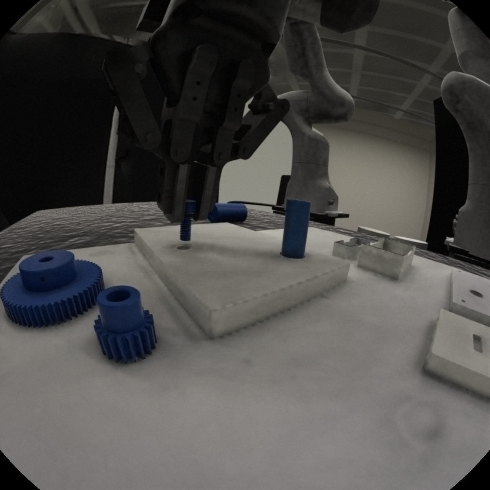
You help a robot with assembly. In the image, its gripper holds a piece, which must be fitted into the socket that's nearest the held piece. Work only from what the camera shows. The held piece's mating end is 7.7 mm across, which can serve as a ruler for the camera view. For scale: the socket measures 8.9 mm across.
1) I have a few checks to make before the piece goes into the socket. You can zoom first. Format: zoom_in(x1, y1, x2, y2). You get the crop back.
zoom_in(140, 170, 240, 270)
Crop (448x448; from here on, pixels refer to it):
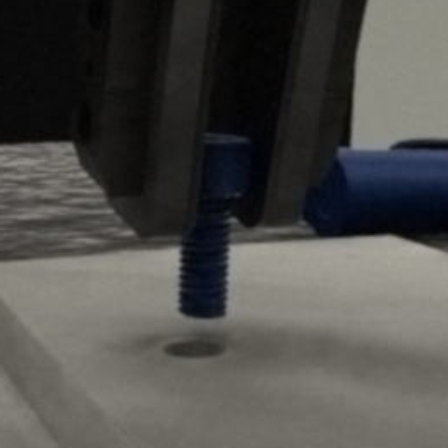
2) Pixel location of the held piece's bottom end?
(202, 313)
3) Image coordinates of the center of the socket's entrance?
(193, 348)
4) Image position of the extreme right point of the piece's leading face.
(227, 313)
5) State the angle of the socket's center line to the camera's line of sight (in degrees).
74°
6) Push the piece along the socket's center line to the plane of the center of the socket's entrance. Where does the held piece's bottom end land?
(202, 334)
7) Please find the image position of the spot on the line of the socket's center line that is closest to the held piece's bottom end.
(193, 325)
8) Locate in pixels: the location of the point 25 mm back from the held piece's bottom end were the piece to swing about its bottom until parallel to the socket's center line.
(205, 147)
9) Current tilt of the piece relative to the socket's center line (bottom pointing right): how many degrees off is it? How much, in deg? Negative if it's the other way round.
-1
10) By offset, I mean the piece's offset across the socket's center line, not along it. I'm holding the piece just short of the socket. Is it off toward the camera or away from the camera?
It's off away from the camera.
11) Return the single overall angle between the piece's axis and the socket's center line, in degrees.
2°
